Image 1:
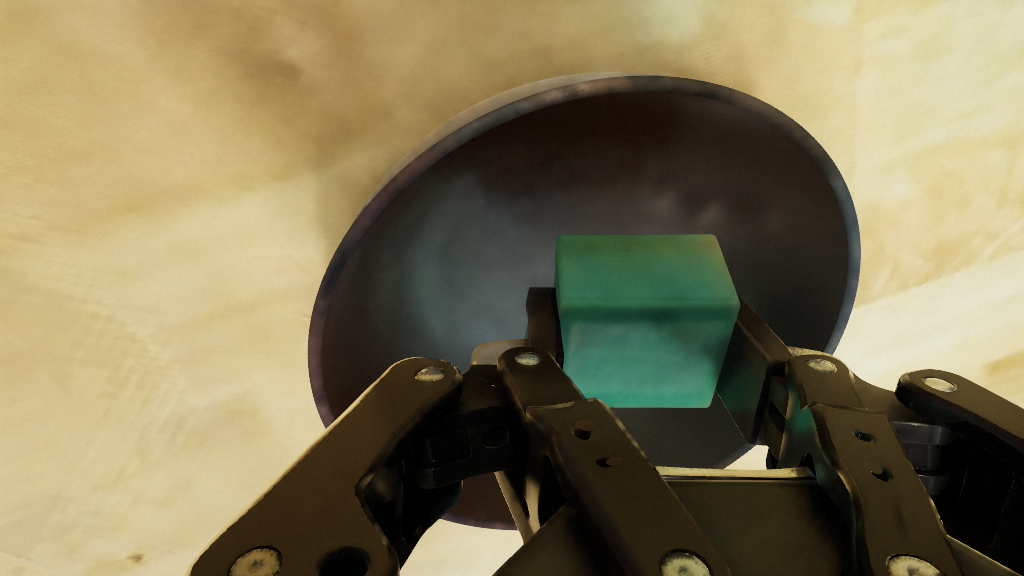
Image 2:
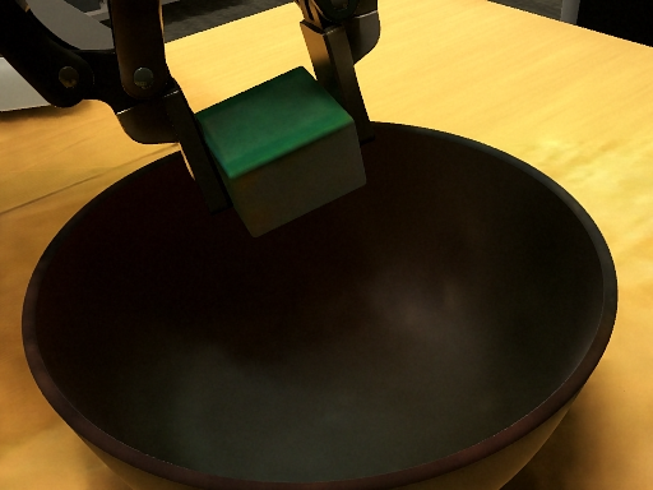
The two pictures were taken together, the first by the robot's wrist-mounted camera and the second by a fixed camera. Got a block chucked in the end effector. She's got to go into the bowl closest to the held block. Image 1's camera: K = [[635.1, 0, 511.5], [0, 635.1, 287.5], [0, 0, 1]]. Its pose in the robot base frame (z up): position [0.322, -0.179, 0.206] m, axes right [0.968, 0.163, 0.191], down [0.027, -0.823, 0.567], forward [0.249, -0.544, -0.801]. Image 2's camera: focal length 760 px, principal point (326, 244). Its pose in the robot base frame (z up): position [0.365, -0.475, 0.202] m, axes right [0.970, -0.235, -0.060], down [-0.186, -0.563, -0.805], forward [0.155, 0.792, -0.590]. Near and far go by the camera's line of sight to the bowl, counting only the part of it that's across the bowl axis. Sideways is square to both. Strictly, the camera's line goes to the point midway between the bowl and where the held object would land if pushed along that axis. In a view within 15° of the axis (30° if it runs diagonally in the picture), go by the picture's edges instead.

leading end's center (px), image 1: (627, 287)
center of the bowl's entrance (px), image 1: (599, 358)
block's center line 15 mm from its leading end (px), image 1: (635, 327)
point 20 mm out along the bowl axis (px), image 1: (620, 405)
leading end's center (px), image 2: (288, 179)
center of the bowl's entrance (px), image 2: (316, 250)
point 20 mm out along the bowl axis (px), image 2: (311, 192)
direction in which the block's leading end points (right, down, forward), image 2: [0.20, 0.67, 0.72]
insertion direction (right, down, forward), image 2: [0.06, 0.81, 0.59]
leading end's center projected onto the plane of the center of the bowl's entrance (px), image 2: (289, 197)
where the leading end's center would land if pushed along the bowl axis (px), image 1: (619, 273)
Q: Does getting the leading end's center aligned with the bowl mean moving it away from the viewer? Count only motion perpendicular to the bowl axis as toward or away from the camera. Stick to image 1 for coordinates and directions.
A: yes
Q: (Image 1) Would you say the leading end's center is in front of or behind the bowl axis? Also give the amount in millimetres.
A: 26.0 mm in front
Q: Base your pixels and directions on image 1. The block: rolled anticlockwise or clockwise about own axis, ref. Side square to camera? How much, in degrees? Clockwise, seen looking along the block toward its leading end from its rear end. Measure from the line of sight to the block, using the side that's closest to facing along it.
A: 14 deg clockwise
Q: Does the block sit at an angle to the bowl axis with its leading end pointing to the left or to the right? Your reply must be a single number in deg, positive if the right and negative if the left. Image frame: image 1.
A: 13
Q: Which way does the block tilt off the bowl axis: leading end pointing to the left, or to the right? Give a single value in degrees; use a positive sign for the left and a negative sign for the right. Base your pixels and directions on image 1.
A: -13
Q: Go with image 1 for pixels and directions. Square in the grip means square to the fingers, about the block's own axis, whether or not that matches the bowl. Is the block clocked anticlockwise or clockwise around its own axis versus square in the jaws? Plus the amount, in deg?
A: 2 deg anticlockwise
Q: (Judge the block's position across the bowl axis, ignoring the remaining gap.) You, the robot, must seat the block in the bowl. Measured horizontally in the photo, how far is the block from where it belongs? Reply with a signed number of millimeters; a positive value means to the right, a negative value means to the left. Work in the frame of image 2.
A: -6.7 mm
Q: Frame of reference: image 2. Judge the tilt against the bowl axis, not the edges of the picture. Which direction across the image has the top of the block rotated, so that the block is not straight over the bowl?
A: Left
